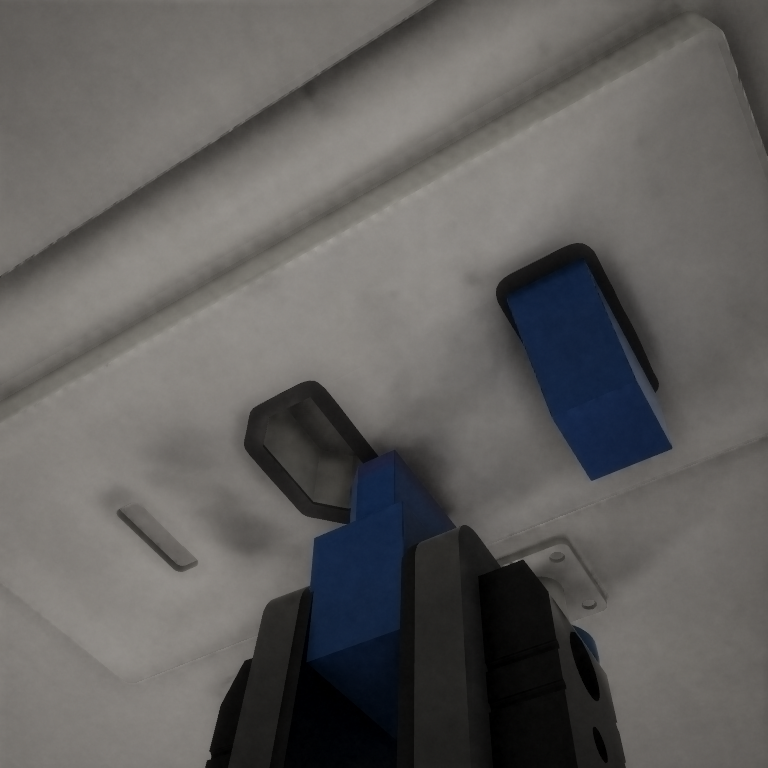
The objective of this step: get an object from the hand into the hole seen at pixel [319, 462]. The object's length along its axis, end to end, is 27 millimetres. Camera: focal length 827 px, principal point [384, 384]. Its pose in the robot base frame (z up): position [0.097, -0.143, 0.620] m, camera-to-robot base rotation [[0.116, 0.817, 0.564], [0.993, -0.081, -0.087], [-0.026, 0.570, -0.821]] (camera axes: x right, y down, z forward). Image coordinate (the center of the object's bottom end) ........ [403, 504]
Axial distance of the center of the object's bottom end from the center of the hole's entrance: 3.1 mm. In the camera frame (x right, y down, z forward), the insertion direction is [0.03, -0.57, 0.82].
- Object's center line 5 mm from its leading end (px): [404, 533]
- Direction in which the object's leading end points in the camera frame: [0.01, -0.62, 0.78]
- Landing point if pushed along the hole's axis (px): [403, 487]
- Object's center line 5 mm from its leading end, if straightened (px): [403, 531]

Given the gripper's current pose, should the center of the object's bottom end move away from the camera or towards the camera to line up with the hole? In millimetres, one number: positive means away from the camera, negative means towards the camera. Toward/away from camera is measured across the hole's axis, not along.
-3.5

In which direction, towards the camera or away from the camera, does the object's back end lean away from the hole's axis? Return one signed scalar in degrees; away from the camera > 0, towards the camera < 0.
4

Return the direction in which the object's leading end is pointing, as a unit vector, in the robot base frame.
[-0.06, -0.01, -1.00]

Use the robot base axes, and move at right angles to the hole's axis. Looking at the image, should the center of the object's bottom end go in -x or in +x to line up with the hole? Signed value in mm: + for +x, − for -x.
-5.5

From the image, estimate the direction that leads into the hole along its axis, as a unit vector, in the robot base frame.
[0.00, 0.00, -1.00]

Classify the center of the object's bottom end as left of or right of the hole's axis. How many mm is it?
11.4 mm right

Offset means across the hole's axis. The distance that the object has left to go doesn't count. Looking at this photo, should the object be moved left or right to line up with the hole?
It should be moved left.

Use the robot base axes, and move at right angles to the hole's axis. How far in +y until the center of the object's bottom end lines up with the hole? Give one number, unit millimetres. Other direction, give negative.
-10.5
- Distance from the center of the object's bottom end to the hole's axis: 11.9 mm
